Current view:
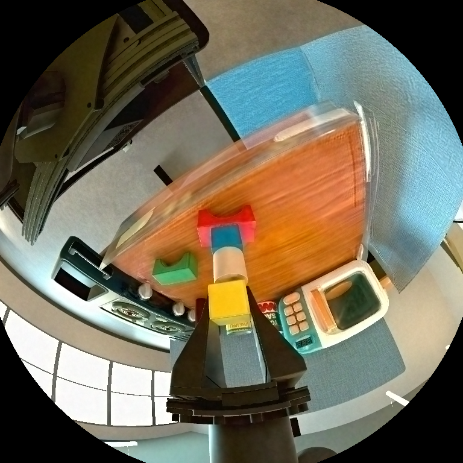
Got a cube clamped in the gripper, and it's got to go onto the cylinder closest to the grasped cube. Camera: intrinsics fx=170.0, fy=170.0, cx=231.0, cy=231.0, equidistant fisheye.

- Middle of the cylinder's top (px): [231, 283]
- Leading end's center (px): [228, 288]
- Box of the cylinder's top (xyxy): [214, 273, 248, 291]
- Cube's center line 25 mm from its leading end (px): [232, 316]
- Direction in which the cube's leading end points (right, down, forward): [-0.12, -0.74, 0.66]
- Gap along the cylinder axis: 3 mm
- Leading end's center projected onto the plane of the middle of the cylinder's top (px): [228, 285]
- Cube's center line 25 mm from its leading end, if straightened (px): [231, 315]
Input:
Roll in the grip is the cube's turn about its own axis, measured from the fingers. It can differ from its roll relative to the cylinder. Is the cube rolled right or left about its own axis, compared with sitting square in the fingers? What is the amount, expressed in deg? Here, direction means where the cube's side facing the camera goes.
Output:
Left, 1°
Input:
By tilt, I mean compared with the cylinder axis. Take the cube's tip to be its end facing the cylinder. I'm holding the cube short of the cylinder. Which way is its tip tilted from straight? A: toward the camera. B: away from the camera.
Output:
A
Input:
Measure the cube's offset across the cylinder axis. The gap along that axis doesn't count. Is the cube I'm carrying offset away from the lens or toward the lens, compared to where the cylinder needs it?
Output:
It's offset away from the lens.
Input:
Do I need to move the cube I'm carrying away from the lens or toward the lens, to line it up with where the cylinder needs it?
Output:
I need to move it toward the lens.
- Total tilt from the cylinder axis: 7°
